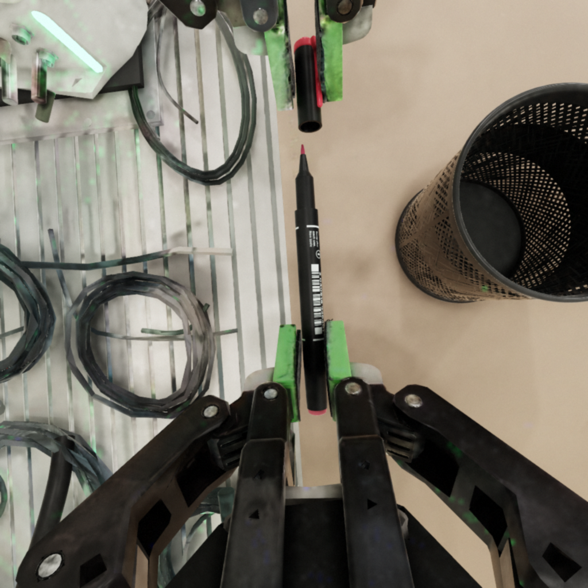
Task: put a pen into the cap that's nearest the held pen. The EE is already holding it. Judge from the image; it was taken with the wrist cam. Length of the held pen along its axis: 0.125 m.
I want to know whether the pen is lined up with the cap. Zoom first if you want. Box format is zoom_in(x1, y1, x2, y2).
zoom_in(270, 100, 380, 210)
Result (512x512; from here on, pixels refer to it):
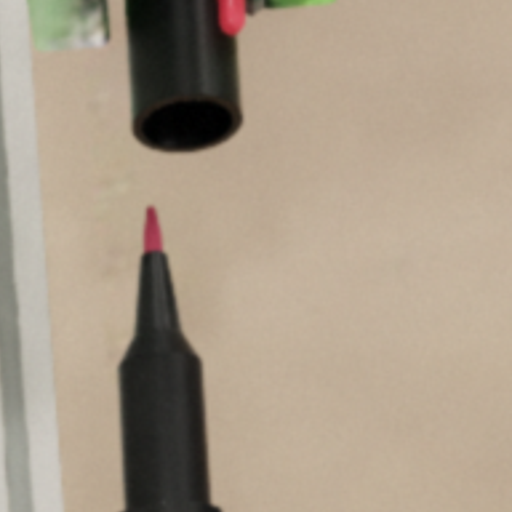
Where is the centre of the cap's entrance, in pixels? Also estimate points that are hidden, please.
[187, 124]
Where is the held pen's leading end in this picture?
[150, 206]
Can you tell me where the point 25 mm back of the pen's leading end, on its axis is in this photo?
[165, 456]
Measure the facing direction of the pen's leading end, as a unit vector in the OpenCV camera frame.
[-0.06, -1.00, 0.00]
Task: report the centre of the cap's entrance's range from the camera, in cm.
16.9 cm
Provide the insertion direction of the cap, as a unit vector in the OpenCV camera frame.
[-0.06, -1.00, 0.02]
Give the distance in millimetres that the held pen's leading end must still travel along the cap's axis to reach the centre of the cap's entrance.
6 mm
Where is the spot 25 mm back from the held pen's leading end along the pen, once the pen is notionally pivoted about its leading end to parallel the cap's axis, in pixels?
[166, 454]
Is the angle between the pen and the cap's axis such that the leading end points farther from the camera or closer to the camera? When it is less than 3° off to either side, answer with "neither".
neither
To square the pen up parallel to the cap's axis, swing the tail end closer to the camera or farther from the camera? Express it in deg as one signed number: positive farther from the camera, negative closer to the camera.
-1
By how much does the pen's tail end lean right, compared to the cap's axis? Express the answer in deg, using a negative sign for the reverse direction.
0
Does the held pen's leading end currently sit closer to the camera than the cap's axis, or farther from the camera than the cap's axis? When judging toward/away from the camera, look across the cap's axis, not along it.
farther
